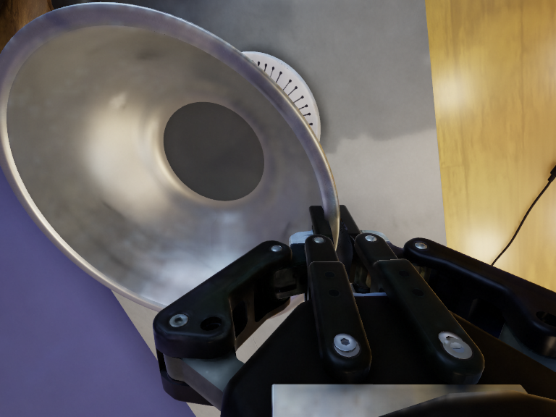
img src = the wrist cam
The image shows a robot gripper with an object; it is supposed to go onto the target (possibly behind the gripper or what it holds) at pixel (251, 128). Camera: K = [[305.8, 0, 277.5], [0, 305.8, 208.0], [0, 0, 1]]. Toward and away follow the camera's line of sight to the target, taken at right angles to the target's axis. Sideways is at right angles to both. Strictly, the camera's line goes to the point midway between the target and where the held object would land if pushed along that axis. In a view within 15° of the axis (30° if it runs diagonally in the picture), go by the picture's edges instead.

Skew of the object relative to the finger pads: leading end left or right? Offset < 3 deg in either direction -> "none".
right
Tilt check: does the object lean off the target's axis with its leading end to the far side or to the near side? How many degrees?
far side, 4.4 deg
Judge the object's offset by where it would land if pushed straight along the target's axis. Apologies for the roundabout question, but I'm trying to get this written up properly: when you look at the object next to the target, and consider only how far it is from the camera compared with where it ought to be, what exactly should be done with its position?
Move it closer to the camera
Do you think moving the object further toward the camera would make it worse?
No
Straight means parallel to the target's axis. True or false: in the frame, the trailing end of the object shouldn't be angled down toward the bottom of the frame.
True
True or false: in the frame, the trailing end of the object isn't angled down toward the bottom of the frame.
False
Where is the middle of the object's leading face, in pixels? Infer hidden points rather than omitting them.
[213, 155]
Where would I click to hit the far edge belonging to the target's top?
[207, 157]
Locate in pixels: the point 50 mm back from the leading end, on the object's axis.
[182, 190]
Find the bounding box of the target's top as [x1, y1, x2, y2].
[192, 52, 318, 190]
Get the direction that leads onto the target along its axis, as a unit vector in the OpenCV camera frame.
[0.36, -0.48, 0.80]
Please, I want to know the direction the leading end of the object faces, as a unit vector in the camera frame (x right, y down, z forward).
[0.22, -0.57, 0.79]
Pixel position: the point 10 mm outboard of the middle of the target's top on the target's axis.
[245, 132]
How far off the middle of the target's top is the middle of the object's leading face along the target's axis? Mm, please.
21 mm
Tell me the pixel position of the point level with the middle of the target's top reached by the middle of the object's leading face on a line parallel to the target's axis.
[227, 146]
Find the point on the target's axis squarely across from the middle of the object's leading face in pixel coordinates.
[238, 137]
